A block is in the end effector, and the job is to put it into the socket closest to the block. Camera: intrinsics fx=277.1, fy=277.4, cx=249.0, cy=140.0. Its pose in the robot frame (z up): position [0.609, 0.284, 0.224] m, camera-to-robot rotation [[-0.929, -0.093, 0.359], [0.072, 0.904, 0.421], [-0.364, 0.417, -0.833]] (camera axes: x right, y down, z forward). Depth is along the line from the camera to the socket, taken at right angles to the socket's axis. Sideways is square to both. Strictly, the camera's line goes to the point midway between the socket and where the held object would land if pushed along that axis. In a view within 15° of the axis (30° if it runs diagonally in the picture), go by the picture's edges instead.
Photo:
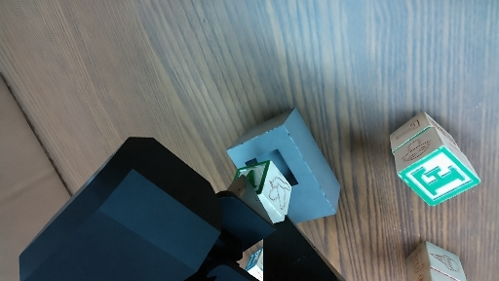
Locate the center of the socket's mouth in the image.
(270, 173)
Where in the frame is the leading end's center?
(264, 177)
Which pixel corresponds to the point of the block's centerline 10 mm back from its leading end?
(261, 188)
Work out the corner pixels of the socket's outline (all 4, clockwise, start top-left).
(244, 162), (277, 148), (298, 183), (265, 194)
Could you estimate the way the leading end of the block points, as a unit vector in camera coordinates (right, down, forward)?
[0.25, -0.66, 0.71]
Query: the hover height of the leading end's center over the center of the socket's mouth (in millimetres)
22.4
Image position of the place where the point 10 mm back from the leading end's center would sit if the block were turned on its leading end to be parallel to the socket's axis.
(260, 184)
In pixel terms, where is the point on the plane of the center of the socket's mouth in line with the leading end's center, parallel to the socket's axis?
(273, 162)
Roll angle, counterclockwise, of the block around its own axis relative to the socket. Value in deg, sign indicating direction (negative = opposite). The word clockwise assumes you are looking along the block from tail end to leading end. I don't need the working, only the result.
-4
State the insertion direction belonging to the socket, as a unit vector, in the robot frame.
[0.00, 0.00, -1.00]
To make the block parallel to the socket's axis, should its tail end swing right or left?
left
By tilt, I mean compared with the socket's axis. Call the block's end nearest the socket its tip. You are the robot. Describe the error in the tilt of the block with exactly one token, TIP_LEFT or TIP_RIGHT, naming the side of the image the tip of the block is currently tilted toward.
TIP_LEFT
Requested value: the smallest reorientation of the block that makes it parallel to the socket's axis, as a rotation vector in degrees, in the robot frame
[17, 5, 0]
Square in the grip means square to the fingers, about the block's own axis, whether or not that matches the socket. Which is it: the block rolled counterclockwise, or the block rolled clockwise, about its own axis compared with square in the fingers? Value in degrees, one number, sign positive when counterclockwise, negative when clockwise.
-11
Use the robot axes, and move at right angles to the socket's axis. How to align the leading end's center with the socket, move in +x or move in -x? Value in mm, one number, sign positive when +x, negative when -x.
2.6
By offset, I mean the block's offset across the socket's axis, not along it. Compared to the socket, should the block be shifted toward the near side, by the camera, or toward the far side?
Toward the far side, 10.2 mm.
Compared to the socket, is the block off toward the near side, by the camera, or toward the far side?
Toward the near side, 10.2 mm.
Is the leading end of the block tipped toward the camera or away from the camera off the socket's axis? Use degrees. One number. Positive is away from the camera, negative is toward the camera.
-13
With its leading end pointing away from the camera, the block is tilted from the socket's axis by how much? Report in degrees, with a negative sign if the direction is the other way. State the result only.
-13
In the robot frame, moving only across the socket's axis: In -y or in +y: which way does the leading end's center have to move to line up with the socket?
+y
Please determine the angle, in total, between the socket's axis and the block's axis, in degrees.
17
